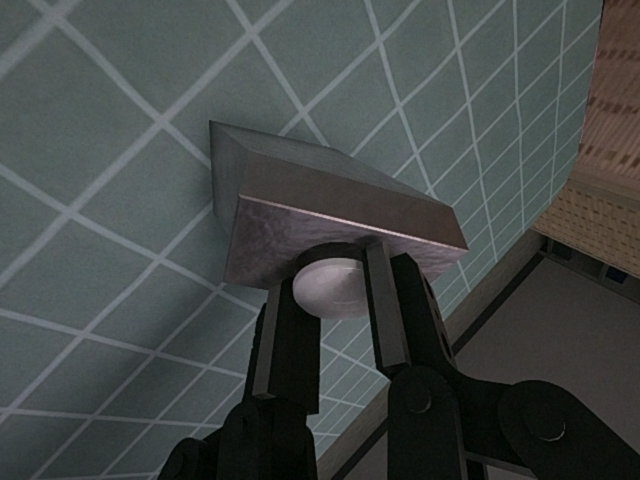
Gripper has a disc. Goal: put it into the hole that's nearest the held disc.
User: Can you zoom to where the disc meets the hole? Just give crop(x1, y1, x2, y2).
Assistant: crop(270, 200, 460, 390)
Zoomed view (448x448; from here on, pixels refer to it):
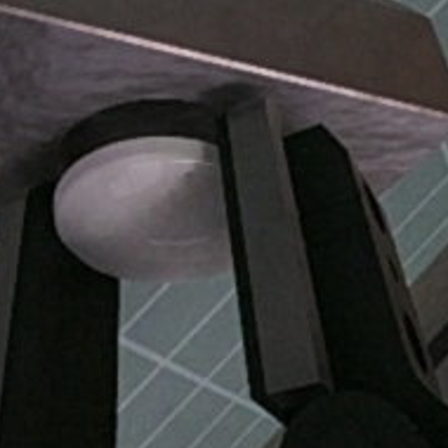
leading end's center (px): (161, 179)
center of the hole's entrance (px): (157, 163)
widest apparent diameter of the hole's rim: 204 px
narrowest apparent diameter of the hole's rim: 117 px
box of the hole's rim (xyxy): [55, 98, 259, 216]
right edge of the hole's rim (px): (259, 160)
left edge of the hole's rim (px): (56, 167)
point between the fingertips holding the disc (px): (162, 220)
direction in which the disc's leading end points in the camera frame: [0.03, -0.70, 0.71]
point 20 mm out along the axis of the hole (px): (162, 289)
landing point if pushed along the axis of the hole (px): (160, 153)
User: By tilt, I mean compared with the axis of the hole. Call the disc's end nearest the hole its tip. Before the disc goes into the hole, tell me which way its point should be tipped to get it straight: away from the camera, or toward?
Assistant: Toward
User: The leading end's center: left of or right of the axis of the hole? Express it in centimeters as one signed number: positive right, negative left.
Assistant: 0.05
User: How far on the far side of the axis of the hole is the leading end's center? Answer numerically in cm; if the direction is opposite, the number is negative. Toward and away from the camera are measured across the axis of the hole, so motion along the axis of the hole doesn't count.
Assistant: -0.26
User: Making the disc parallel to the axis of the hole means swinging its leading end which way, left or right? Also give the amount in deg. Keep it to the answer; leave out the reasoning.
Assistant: left, 1 degree
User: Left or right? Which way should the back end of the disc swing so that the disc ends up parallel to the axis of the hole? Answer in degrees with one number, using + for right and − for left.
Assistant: 1
